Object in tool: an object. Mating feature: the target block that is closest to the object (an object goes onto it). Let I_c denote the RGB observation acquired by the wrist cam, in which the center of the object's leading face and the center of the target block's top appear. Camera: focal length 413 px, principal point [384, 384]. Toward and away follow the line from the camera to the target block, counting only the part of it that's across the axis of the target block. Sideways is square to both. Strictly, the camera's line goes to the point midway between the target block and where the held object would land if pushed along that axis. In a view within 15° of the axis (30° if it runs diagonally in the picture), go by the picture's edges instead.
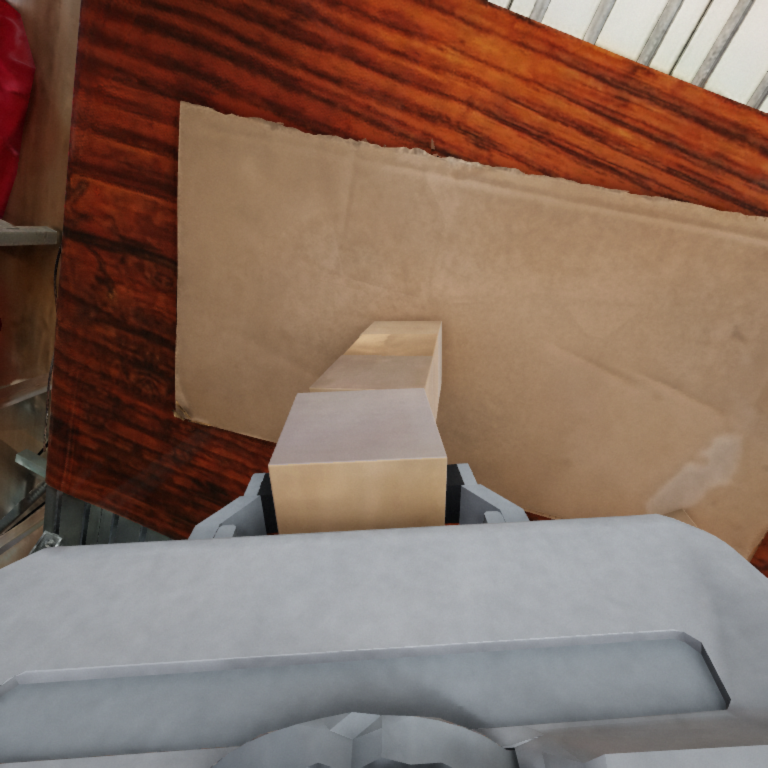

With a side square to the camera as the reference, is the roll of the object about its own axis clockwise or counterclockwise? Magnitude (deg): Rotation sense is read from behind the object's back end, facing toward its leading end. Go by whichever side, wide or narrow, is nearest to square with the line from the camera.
counterclockwise, 3.7°

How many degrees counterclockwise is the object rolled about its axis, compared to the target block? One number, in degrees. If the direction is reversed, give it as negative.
-1.1

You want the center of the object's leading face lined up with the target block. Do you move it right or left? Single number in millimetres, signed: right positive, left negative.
2

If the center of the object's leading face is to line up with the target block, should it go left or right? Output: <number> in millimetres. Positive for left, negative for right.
-2

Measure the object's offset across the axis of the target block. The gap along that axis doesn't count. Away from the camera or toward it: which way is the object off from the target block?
toward

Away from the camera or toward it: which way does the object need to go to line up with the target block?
away
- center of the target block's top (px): [368, 445]
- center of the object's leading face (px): [363, 447]
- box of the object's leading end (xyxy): [296, 387, 424, 501]
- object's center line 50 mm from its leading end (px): [361, 516]
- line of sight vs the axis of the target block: 31.2°
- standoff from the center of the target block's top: 9 mm
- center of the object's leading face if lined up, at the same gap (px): [364, 454]
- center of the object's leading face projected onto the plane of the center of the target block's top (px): [367, 438]
